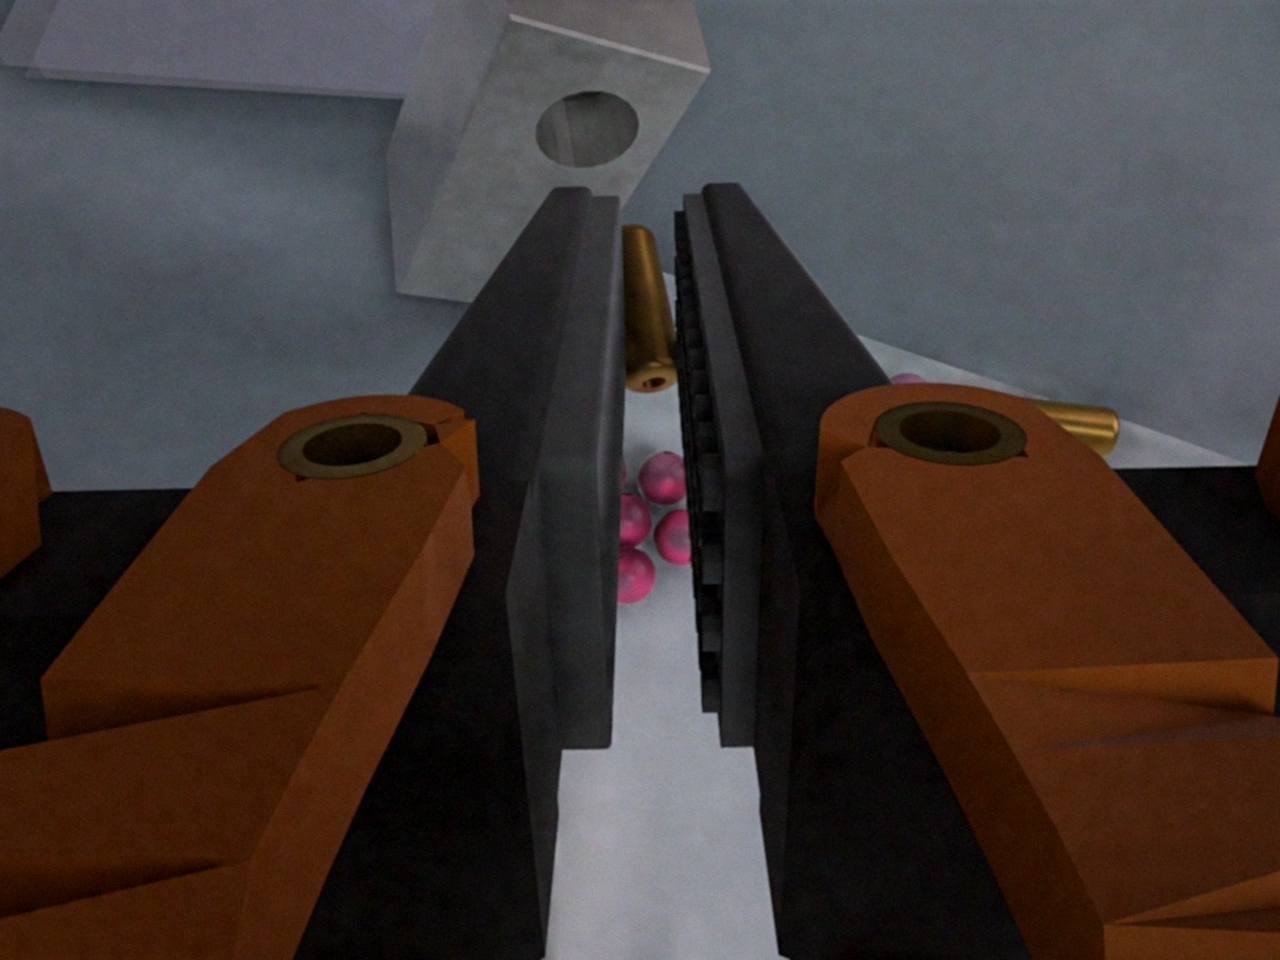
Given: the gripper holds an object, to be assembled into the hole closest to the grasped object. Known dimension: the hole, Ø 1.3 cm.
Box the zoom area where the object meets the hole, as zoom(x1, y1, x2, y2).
zoom(390, 40, 810, 460)
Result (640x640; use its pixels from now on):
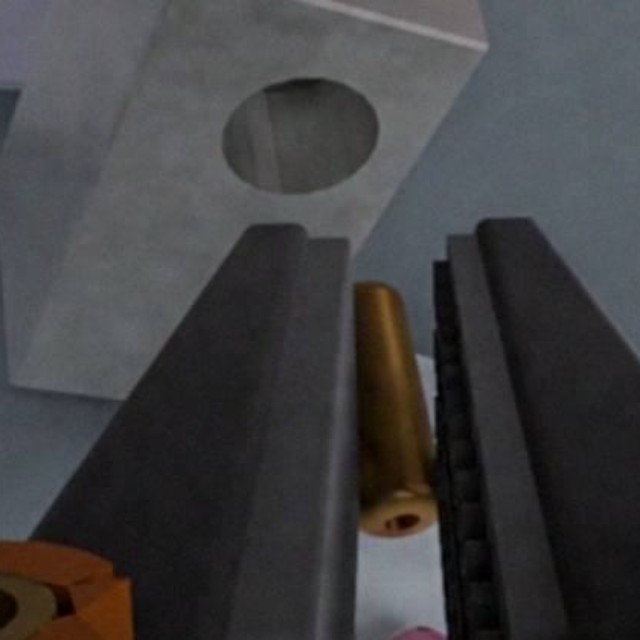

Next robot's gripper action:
Tilt the object's back end 4° closer to the camera, pivoting on its leading end. Move the object 2 mm left and 2 mm closer to the camera. Then slide it straight in.

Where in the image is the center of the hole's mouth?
(300, 138)

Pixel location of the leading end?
(357, 302)

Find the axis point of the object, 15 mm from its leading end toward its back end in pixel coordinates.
(392, 469)

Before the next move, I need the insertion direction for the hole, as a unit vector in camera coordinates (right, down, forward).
[-0.16, -0.90, 0.40]

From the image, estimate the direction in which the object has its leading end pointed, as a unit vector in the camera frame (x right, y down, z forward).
[-0.18, -0.93, 0.33]

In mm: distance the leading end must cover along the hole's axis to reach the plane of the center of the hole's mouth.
16 mm

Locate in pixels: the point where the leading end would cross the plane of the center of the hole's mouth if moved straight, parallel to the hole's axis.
(329, 151)

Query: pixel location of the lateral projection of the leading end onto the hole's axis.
(328, 291)

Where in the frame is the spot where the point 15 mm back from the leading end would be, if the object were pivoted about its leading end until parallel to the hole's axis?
(388, 462)

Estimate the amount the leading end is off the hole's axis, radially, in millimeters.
3 mm
